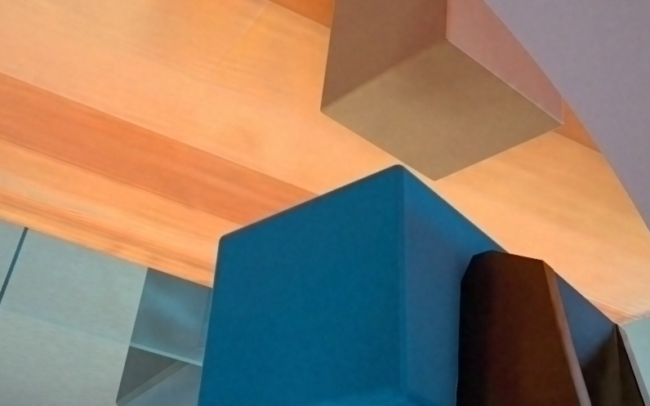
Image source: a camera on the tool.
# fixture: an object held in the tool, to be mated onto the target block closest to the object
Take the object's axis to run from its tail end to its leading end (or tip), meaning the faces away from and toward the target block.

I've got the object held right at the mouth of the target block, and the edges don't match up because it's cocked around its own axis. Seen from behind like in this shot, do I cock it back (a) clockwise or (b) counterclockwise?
b
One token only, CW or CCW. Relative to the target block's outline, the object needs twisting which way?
CCW
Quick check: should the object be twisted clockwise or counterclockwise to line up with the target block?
counterclockwise
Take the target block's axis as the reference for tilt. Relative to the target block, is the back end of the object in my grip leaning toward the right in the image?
Yes
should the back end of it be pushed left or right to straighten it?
left
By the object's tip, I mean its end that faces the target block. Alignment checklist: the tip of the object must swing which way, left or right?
right
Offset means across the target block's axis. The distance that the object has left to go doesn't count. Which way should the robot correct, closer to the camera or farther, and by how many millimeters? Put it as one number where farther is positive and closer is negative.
+1.2 mm
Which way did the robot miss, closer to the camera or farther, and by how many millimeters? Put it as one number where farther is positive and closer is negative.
-1.2 mm
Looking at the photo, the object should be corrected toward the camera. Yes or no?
No
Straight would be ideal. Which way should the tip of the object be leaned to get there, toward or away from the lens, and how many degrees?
Toward the lens, 3°
